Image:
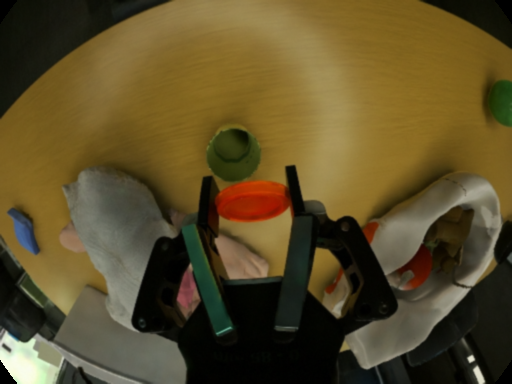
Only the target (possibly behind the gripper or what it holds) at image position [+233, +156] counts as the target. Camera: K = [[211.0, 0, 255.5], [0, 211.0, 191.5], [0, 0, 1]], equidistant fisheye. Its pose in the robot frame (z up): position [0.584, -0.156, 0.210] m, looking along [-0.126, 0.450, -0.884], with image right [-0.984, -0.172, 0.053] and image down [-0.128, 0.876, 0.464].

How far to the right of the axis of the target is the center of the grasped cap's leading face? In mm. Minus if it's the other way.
+14.8

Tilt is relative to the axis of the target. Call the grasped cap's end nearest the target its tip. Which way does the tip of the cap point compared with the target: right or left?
Left

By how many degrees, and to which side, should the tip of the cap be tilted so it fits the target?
4° to the right

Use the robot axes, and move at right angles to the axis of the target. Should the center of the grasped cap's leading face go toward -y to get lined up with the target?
Yes

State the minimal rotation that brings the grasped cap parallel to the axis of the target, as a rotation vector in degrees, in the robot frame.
[34, 9, 0]

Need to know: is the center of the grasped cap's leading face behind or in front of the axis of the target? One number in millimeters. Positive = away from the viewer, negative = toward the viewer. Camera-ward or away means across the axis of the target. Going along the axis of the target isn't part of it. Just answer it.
+19.3

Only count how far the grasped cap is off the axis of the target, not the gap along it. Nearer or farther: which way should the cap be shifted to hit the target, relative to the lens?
Nearer

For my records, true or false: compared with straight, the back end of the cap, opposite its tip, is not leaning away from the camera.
False

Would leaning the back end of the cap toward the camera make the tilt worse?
No

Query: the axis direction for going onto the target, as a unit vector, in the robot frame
[0.00, 0.00, -1.00]
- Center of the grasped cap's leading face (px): (253, 199)
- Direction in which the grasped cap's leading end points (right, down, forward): [-0.10, -0.88, 0.46]
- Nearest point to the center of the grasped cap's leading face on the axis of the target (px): (231, 173)
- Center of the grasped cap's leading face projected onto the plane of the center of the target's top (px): (251, 178)
